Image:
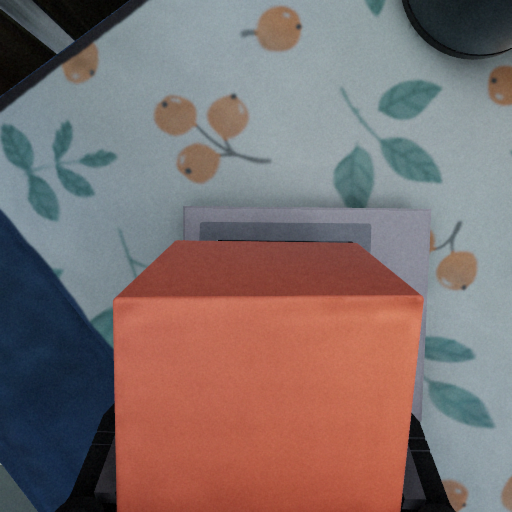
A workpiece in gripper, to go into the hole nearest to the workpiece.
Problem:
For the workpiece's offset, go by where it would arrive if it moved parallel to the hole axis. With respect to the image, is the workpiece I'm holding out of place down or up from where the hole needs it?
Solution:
up
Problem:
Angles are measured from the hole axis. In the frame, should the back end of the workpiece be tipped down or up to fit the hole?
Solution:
up
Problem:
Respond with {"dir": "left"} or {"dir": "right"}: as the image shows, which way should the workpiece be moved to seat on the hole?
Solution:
{"dir": "right"}
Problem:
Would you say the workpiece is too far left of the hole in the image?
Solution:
Yes
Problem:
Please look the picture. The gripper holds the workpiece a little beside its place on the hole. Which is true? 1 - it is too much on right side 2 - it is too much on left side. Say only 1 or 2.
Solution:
2
